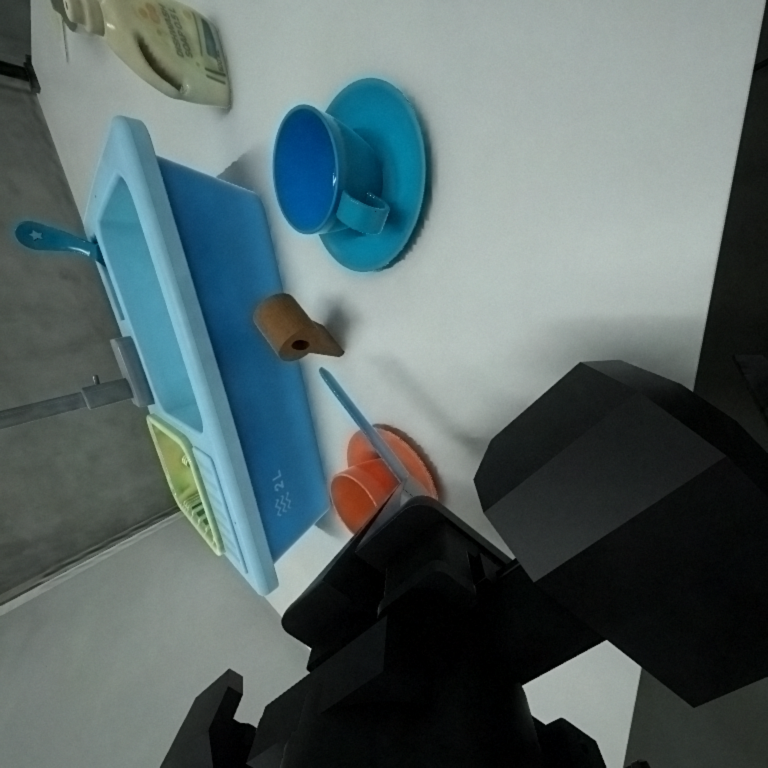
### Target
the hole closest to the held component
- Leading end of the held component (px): (321, 368)
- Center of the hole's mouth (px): (300, 345)
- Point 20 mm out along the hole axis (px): (317, 366)

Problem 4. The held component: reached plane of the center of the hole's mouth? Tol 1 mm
No
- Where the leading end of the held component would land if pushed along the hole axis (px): (298, 338)
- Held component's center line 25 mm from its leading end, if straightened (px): (344, 398)

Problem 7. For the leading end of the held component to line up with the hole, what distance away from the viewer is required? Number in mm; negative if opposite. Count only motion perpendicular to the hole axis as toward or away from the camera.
+8

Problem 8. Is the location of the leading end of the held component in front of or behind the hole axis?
In front

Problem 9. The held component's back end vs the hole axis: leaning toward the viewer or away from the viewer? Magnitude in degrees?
4.7° toward

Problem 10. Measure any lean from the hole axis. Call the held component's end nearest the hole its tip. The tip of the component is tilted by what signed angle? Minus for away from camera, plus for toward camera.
-4.7°
